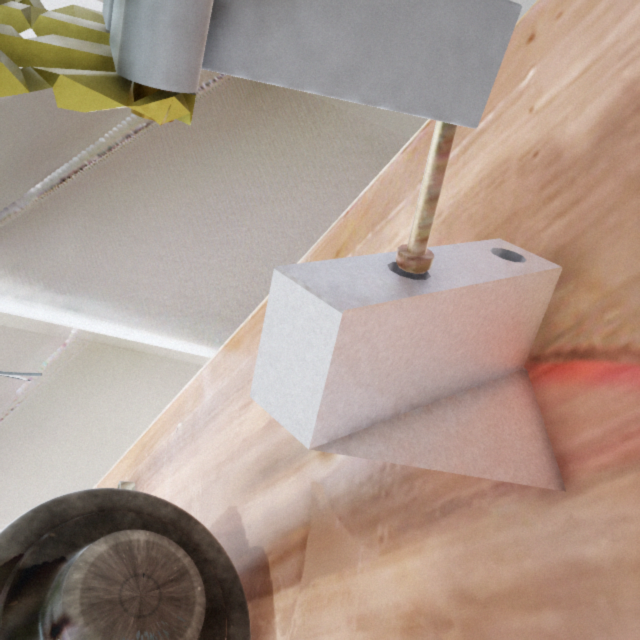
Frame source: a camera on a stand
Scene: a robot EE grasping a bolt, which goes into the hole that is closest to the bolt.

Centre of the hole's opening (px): (409, 270)
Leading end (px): (412, 267)
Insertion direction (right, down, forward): [-0.20, 0.88, 0.43]
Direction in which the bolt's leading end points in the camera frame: [-0.15, 0.86, 0.48]
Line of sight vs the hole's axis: 71°

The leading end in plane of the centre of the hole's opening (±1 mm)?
Yes
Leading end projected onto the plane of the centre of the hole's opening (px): (411, 268)

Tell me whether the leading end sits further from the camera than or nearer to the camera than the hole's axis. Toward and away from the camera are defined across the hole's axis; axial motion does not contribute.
Further

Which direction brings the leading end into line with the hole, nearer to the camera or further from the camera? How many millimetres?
Nearer, 2 mm

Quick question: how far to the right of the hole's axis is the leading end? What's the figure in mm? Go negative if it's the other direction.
1

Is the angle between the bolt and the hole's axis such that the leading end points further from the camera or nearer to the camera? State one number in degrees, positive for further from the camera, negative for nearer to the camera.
4
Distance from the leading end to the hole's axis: 2 mm
